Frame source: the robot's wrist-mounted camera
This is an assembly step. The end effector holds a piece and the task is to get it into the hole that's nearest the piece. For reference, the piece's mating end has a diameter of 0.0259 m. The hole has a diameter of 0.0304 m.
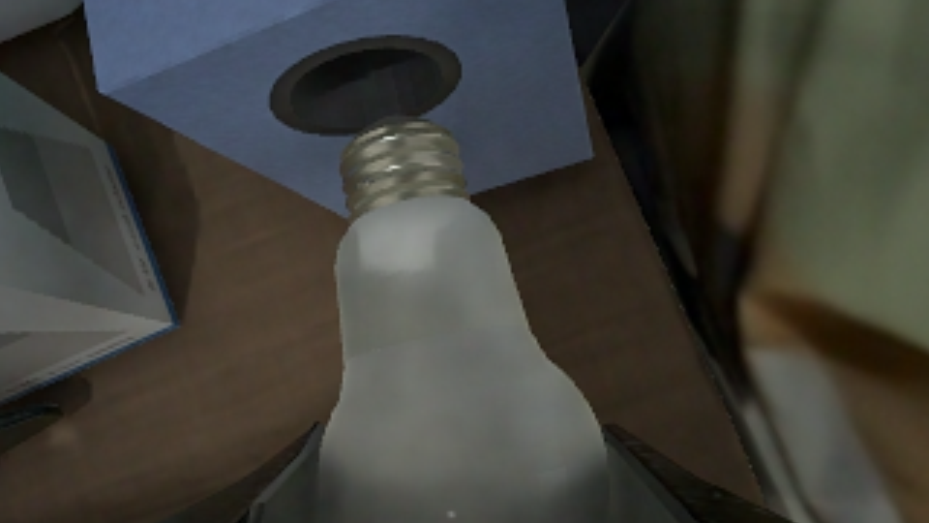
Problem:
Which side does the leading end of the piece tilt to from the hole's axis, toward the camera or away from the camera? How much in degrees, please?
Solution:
away, 1 degree
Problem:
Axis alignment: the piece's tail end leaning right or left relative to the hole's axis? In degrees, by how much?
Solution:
left, 1 degree
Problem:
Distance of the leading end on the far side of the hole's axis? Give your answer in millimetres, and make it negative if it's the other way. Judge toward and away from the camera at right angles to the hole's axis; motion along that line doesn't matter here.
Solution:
12.7
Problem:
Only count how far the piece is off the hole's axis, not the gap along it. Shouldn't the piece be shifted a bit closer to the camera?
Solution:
Yes
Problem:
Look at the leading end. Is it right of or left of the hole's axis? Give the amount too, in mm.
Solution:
right, 3.7 mm
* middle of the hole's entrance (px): (366, 92)
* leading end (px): (392, 124)
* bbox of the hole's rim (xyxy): [288, 47, 442, 128]
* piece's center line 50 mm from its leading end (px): (437, 351)
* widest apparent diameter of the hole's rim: 158 px
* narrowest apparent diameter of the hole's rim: 75 px
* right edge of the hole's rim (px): (443, 75)
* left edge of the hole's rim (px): (290, 108)
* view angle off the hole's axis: 63 degrees
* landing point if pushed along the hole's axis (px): (390, 115)
